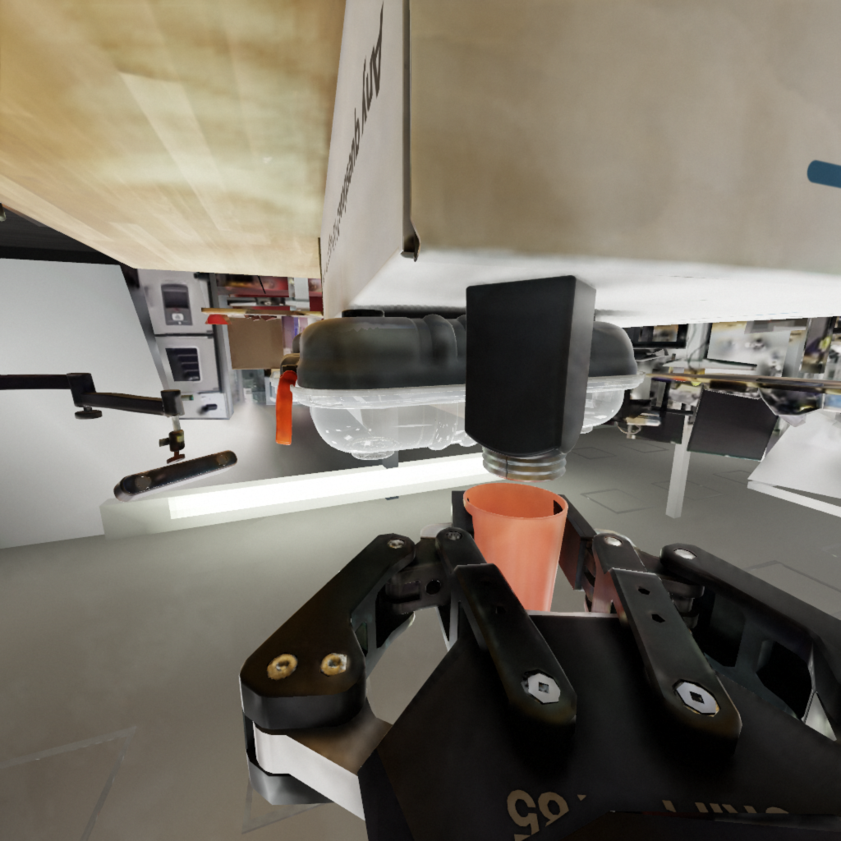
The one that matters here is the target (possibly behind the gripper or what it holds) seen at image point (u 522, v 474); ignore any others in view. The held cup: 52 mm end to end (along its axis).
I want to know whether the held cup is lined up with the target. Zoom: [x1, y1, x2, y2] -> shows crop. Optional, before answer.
[430, 450, 620, 640]
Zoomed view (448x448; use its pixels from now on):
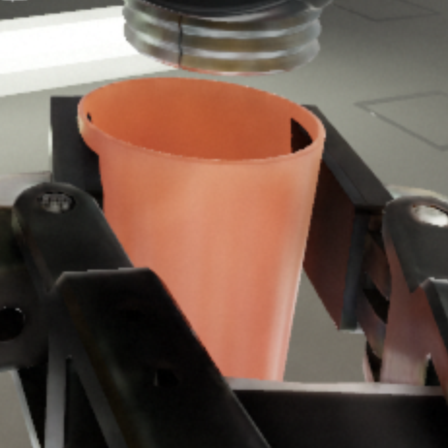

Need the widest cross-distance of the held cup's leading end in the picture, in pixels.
248

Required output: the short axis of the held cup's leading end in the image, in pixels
80

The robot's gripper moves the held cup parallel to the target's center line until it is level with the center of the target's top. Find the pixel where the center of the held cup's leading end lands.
(200, 51)

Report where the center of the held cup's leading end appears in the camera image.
(197, 111)

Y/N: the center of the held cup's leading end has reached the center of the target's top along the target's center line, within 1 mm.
No

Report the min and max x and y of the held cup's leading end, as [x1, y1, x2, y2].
[78, 75, 325, 158]

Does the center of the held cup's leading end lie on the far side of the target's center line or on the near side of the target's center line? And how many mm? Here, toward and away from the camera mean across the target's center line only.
2 mm to the far side

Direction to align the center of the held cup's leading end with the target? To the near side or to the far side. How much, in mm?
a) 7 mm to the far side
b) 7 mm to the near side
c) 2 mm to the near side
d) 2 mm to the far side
c

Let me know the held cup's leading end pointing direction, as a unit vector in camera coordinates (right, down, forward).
[0.00, -0.99, -0.13]

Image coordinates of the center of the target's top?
(218, 57)

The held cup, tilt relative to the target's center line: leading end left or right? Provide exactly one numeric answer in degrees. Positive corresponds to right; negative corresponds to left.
-1

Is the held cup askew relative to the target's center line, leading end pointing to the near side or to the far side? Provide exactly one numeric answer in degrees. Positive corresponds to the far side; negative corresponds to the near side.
4

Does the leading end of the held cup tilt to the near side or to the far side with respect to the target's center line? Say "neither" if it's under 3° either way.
Far side

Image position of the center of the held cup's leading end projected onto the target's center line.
(215, 118)
